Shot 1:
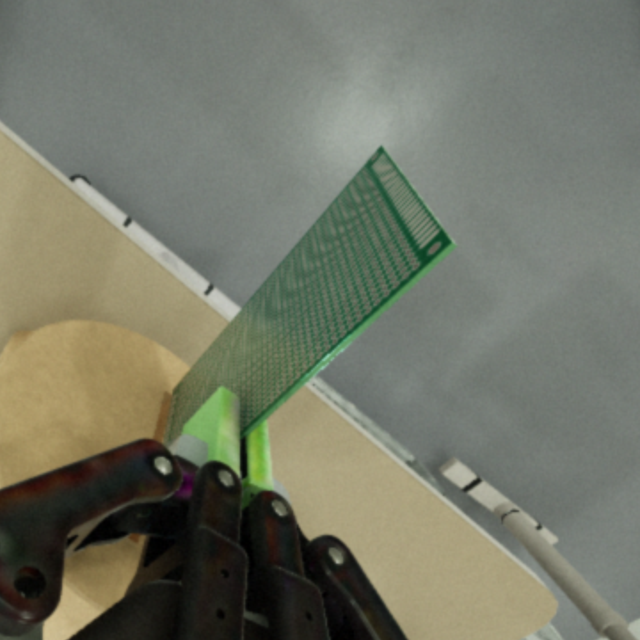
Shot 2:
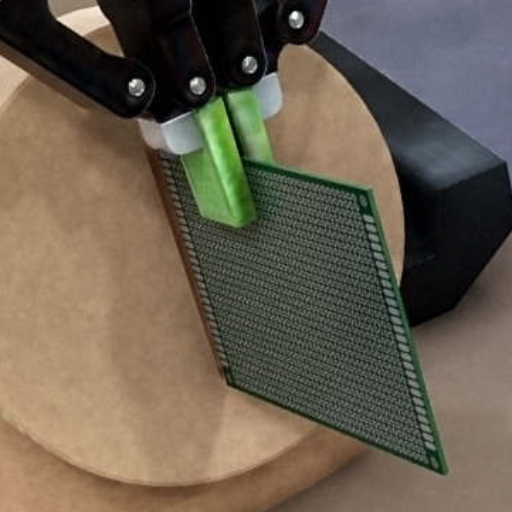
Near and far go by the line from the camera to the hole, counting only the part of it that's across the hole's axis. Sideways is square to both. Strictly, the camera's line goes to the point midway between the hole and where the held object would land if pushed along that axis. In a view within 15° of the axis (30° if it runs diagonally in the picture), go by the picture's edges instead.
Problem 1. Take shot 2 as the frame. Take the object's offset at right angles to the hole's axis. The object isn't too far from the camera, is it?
Yes, it is.

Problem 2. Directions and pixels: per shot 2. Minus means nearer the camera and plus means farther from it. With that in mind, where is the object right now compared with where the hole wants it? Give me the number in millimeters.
+1.4 mm

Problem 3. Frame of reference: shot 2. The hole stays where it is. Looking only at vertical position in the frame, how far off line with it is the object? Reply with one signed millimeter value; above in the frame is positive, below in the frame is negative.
-2.4 mm

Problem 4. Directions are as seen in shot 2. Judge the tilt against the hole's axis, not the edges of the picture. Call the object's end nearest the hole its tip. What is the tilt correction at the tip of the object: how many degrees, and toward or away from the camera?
7° away from the camera
